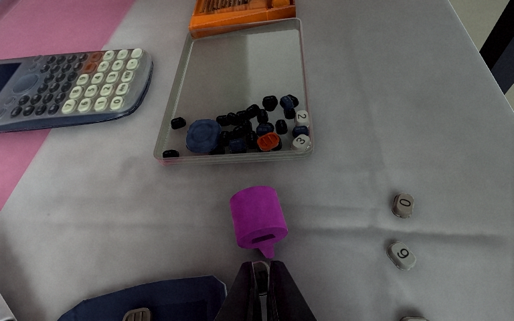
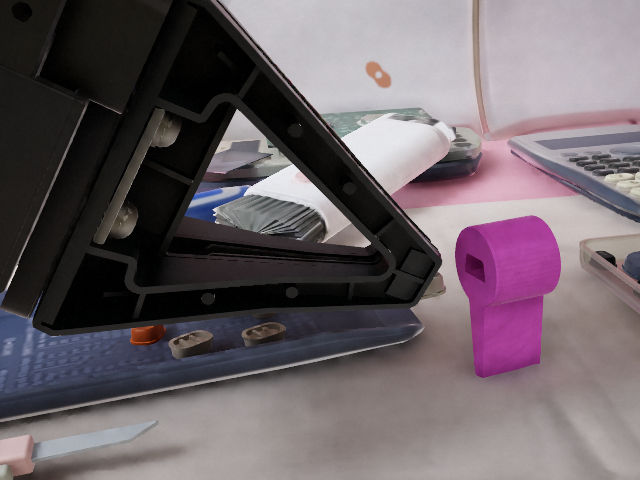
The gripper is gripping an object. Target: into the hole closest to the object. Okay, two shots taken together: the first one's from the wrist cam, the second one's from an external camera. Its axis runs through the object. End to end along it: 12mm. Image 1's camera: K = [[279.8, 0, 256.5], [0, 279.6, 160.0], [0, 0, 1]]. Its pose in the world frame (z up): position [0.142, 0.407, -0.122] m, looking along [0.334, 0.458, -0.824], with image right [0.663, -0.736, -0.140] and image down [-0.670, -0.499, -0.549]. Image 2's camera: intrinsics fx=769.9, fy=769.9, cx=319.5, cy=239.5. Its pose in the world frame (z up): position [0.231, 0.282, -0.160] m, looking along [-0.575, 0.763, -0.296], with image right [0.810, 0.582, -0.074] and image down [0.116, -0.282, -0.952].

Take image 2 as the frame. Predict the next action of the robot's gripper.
Shift the object 1.2 mm toward the top of the picture and 5.1 mm to the near side. Then push it straight in.
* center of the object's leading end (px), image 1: [256, 260]
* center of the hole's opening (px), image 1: [262, 238]
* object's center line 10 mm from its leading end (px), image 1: [263, 290]
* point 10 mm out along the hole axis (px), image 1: [269, 266]
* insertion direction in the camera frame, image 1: [-0.22, -0.79, 0.57]
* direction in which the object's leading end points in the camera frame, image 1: [-0.22, -0.81, 0.54]
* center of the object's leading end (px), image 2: [442, 278]
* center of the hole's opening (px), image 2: [474, 267]
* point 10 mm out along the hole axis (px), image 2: [436, 274]
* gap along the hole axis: 6.2 mm
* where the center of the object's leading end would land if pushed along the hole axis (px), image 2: [465, 274]
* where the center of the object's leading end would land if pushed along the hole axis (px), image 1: [252, 244]
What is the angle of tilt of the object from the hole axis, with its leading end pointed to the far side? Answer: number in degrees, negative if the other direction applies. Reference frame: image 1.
-2
